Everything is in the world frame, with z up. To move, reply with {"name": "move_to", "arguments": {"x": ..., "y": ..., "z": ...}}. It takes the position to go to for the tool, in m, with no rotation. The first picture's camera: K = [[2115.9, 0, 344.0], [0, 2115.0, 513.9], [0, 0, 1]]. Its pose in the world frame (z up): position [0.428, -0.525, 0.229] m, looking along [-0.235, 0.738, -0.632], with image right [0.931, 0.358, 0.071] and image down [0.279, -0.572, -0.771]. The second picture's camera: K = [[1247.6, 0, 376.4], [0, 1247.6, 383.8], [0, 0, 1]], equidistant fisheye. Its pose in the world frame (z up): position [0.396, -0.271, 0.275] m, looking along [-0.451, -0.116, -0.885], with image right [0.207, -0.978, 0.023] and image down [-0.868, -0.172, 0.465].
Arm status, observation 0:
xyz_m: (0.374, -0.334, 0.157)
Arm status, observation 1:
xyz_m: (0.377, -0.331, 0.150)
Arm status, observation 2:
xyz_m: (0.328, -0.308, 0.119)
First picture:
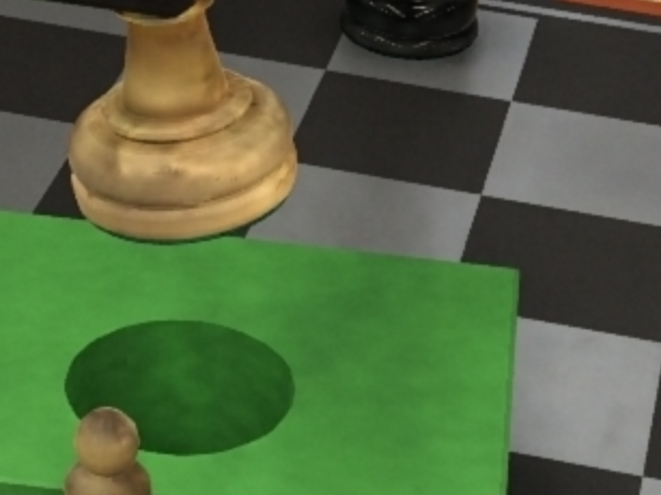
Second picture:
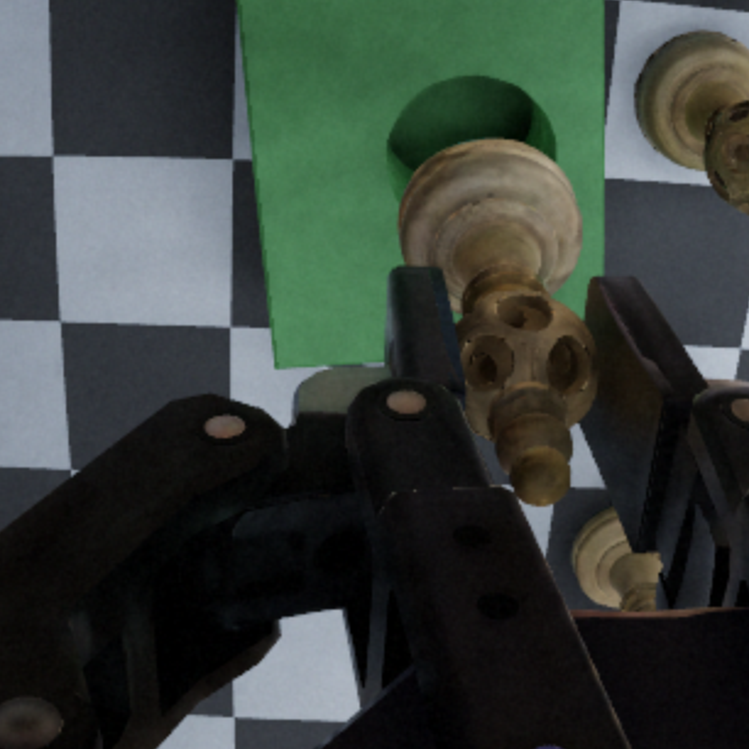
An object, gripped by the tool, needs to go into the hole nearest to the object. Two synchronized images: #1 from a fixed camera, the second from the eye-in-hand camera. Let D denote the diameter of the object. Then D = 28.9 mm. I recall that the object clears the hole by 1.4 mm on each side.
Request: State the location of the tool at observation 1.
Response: (0.377, -0.331, 0.150)
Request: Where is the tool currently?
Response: (0.328, -0.308, 0.119)
